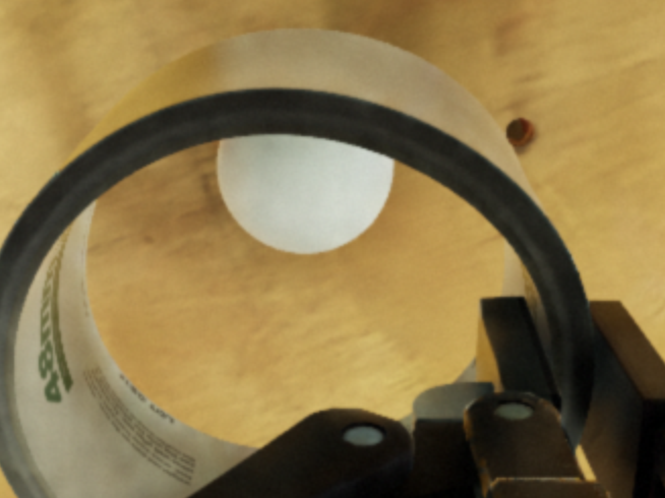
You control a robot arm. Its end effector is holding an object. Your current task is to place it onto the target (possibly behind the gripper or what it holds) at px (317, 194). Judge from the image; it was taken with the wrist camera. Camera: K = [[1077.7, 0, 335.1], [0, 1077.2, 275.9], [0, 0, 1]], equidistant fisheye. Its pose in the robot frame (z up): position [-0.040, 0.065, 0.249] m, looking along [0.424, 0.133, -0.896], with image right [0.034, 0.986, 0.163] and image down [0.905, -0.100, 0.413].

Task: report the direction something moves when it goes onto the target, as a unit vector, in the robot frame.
[0.00, 0.00, -1.00]
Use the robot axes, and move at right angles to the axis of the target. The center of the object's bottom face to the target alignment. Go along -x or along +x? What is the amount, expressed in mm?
2.5 mm -x
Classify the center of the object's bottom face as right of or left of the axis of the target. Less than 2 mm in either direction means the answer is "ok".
left
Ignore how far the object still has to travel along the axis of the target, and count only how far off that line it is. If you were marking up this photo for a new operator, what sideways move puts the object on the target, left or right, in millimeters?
Right, 10.1 mm
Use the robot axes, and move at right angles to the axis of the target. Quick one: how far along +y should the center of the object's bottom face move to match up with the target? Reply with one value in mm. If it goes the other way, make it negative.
9.7
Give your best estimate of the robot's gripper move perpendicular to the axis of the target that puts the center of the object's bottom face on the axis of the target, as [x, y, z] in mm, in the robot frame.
[-2.5, 9.7, 0.0]
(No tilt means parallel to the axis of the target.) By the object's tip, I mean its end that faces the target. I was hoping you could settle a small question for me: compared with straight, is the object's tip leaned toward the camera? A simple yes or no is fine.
No
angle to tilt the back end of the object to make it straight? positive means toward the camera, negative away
-5.5°
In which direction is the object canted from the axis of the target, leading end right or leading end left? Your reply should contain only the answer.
right
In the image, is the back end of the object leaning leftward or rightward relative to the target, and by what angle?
Leftward, 9.1°
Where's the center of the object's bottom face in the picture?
(289, 267)
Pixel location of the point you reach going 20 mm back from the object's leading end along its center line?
(283, 312)
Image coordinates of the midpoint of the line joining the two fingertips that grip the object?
(547, 350)
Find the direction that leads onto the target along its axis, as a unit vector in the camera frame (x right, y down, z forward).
[-0.16, -0.41, 0.90]
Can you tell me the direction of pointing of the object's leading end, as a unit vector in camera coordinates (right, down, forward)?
[0.02, -0.38, 0.92]
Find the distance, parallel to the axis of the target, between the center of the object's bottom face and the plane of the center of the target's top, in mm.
29.4 mm
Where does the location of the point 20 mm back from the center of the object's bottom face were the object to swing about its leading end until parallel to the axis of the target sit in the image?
(304, 316)
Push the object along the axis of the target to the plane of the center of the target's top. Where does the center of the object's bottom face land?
(272, 210)
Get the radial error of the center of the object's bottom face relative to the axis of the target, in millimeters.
10.1
